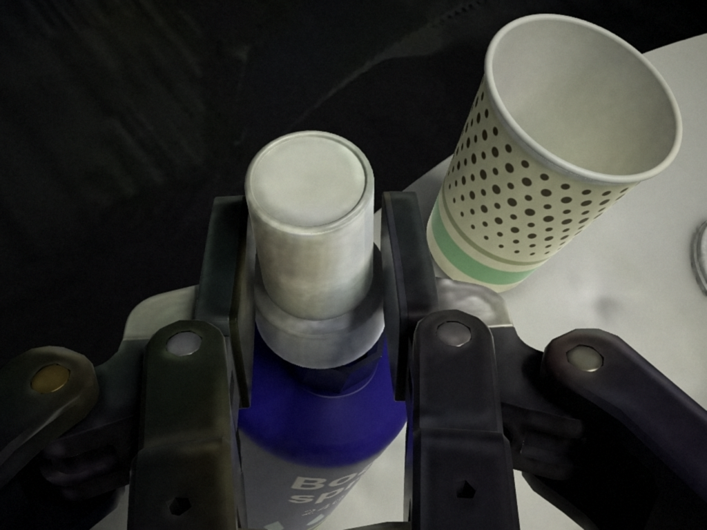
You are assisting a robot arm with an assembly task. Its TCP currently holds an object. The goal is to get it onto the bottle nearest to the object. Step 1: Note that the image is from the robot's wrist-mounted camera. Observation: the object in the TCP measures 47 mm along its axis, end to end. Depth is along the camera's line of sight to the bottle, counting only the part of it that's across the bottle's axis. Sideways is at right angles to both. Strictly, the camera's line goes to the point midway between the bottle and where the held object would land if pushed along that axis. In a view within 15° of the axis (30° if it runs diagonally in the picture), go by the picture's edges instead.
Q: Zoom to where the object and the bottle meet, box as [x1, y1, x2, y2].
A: [150, 10, 500, 360]
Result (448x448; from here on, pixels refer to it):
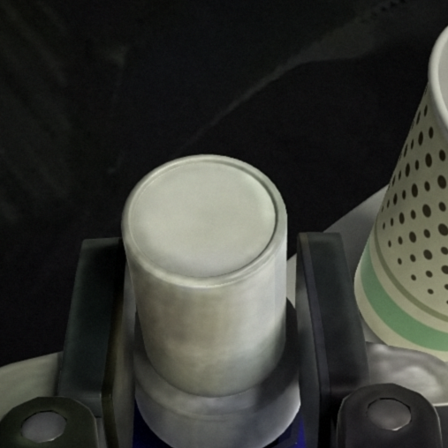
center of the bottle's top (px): [242, 404]
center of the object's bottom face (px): [219, 381]
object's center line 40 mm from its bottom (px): [207, 246]
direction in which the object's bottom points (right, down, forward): [0.00, 0.51, 0.86]
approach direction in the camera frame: [-0.23, 0.52, 0.82]
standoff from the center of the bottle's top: 0.6 cm
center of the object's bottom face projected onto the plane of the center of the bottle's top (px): [212, 397]
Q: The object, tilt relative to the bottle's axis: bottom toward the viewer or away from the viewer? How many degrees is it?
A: away, 6°
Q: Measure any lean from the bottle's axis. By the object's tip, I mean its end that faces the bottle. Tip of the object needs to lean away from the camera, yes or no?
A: No
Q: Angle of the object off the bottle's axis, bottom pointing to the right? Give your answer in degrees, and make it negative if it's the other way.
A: 12
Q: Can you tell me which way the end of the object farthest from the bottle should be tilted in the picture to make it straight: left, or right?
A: Right
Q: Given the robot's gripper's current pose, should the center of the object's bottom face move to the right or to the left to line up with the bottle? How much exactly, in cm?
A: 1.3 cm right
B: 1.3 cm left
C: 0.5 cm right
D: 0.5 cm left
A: C
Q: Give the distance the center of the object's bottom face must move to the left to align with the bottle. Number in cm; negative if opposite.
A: -0.5
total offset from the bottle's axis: 0.5 cm
